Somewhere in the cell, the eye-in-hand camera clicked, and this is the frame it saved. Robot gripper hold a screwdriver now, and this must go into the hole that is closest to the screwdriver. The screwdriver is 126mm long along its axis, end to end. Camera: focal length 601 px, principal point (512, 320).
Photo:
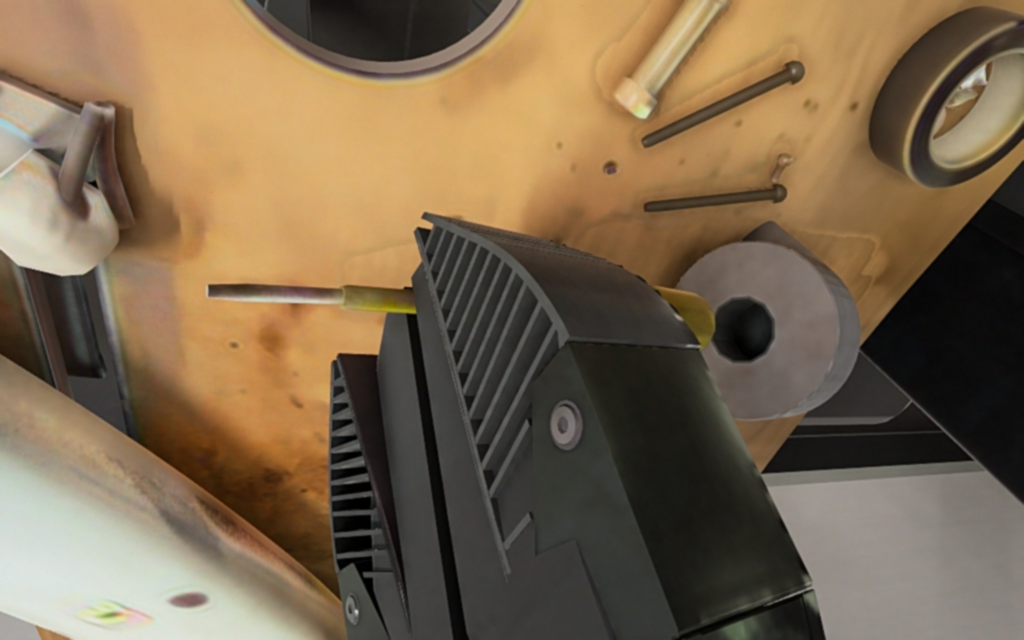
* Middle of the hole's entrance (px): (741, 329)
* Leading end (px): (690, 324)
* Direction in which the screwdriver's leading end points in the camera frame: [0.79, 0.05, 0.61]
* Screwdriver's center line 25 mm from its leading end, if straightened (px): (641, 318)
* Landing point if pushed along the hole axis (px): (753, 331)
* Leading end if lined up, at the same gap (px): (677, 322)
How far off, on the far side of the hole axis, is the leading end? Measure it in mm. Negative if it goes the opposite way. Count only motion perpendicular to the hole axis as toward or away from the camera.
-4.4
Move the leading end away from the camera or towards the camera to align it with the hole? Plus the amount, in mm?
4.4 mm away
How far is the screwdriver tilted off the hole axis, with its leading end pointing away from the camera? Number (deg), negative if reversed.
-7
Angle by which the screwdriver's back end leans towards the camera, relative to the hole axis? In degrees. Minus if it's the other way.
-7
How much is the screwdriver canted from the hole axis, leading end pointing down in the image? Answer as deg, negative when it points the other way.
-1
